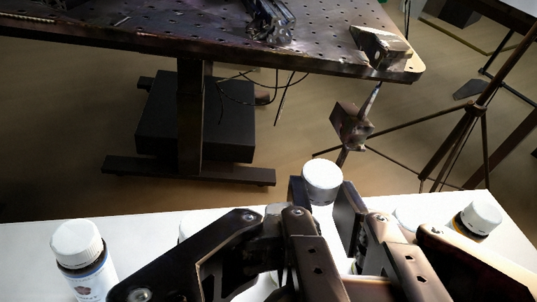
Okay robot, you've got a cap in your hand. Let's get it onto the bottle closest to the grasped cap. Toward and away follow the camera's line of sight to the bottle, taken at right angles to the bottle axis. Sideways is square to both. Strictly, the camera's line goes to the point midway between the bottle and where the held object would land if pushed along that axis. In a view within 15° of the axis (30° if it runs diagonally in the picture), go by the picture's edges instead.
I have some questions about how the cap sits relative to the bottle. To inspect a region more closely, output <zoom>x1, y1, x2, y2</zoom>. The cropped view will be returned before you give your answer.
<zoom>240, 150, 360, 270</zoom>
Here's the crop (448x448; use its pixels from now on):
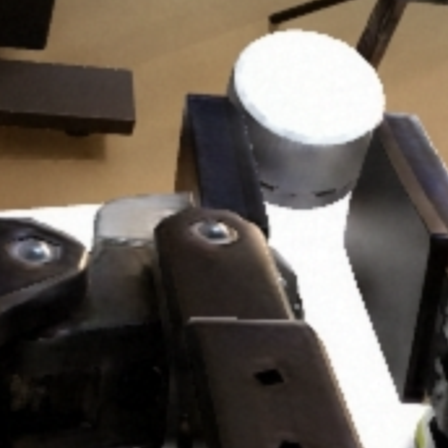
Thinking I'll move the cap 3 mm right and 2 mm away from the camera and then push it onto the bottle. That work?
No. Tilt the cap's back end 4° right and 2° away from the camera, pivoting on its lower end. Then make that move, and push it straight on.
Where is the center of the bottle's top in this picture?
x=251, y=280
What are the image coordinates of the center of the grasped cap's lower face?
x=289, y=148
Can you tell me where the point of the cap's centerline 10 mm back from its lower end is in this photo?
x=303, y=102
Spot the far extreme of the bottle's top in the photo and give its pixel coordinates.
x=267, y=243
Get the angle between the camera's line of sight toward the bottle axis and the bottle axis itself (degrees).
36°
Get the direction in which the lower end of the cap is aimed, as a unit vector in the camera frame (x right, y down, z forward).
[-0.09, 0.70, 0.71]
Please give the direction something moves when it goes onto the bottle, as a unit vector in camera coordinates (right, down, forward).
[-0.17, 0.70, 0.69]
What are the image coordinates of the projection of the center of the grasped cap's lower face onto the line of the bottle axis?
x=313, y=147
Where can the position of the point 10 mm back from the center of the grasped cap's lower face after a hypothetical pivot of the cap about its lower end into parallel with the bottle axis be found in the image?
x=309, y=103
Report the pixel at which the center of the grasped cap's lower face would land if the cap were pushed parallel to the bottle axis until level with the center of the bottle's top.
x=229, y=281
